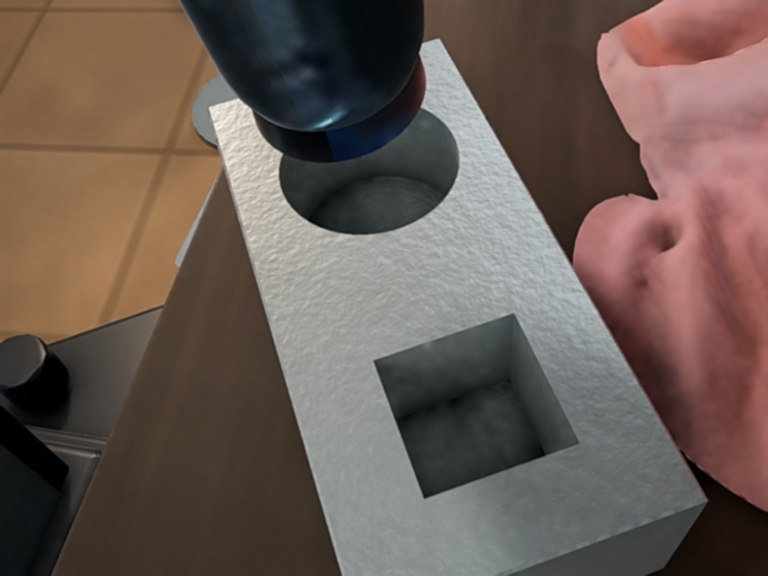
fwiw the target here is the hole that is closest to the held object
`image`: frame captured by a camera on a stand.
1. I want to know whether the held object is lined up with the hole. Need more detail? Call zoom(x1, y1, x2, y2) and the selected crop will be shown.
zoom(140, 0, 510, 370)
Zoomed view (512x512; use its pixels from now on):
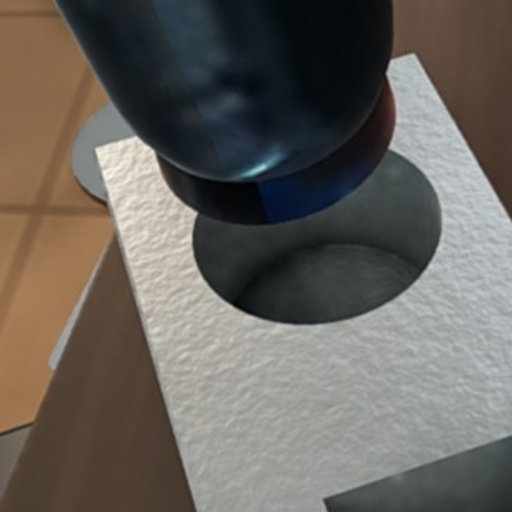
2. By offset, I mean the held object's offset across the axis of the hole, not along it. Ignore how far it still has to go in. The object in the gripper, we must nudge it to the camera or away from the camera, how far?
Away from the camera, 1 mm.
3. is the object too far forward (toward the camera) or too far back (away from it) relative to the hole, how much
too far forward, 1 mm
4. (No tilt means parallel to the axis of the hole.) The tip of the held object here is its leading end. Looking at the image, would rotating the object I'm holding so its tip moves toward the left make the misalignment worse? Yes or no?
No
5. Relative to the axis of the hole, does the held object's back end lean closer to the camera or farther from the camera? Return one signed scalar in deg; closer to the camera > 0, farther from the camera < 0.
+4
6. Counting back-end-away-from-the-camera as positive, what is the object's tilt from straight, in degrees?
-4 degrees
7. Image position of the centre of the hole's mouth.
(316, 225)
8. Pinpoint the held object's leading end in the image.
(276, 131)
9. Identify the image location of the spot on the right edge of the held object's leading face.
(395, 102)
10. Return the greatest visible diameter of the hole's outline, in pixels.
251 px
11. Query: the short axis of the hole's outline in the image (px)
185 px
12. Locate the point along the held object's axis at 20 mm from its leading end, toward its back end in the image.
(244, 32)
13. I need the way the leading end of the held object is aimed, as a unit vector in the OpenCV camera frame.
[0.17, 0.47, 0.86]
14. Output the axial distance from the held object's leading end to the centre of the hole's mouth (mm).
24 mm
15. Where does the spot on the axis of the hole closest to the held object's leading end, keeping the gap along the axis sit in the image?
(298, 120)
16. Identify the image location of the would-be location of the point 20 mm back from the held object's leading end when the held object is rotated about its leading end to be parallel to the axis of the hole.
(255, 22)
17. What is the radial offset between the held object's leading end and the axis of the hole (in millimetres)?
4 mm
